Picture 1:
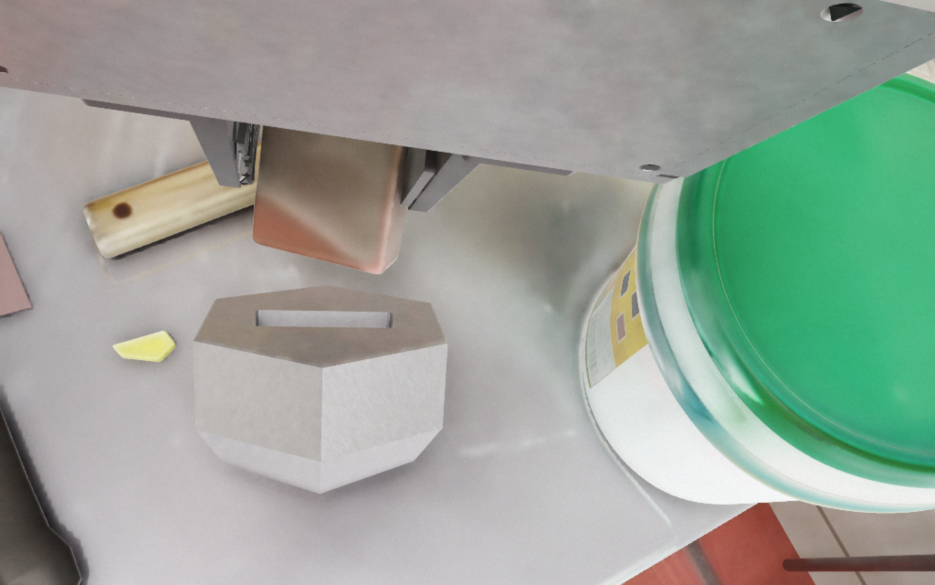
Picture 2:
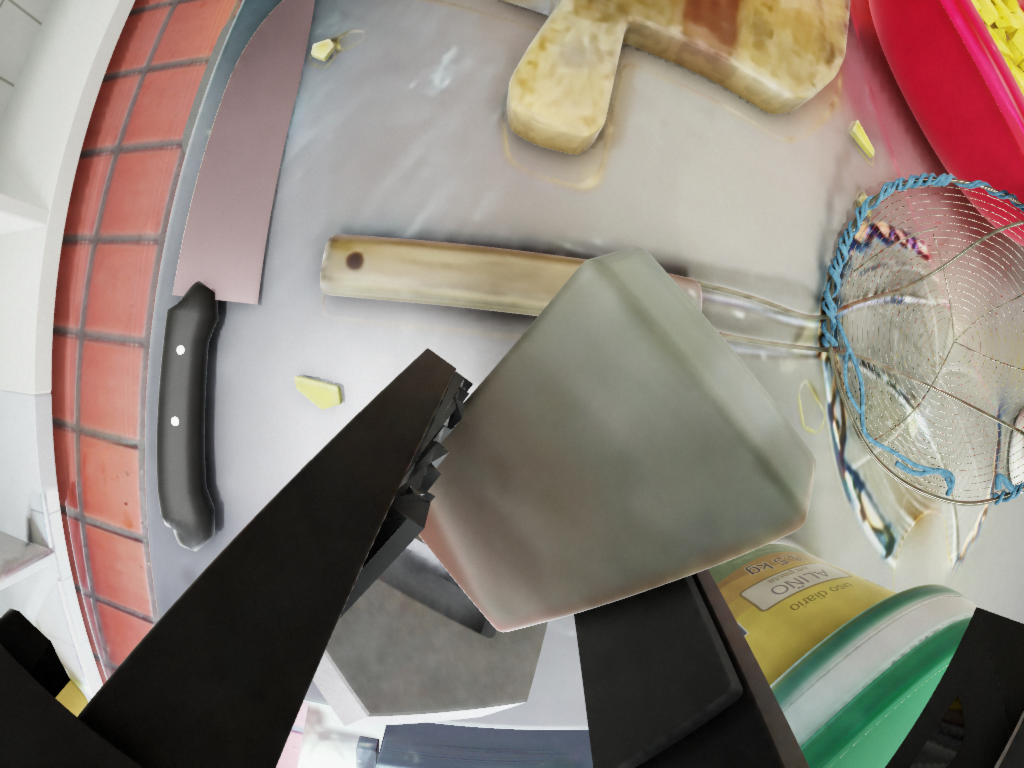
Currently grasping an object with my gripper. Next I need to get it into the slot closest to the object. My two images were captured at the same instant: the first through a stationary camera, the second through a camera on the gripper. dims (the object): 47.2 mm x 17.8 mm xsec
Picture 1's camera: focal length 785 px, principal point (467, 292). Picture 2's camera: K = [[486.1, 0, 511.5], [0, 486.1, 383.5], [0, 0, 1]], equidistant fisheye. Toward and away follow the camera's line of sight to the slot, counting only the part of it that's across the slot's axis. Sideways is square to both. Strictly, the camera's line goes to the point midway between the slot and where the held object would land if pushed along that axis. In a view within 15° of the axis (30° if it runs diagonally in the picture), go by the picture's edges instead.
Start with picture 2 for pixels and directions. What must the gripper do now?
Swing the object's tail end 7 degrees to the left and 7 degrees further from the camera, pivoting on its leading end. Turn it 22 degrees anticlockwise, as seen from its tail end. Move the object 0.6 mm further from the camera. Then guide it straight in.
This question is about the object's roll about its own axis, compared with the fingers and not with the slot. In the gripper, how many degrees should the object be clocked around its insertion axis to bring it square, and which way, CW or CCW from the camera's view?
23° CCW
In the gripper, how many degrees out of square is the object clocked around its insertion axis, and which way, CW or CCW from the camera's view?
23° CW
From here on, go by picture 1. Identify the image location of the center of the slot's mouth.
(324, 318)
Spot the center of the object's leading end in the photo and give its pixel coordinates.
(324, 253)
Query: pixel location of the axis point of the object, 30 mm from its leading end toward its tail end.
(334, 167)
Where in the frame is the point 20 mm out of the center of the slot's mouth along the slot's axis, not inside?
(325, 262)
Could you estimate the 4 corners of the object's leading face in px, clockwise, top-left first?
(249, 243), (274, 229), (397, 262), (379, 278)
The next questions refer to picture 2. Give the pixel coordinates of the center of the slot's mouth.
(432, 578)
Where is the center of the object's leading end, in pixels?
(462, 544)
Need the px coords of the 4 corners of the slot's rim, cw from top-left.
(374, 514), (509, 590), (493, 640), (346, 560)
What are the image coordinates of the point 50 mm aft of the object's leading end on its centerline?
(582, 466)
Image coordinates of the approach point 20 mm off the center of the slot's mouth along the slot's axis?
(459, 549)
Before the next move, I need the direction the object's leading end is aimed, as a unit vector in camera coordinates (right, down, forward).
[-0.51, 0.53, 0.68]
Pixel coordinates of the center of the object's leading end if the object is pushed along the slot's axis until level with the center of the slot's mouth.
(430, 578)
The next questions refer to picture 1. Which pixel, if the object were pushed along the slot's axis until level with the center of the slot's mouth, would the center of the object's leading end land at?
(323, 319)
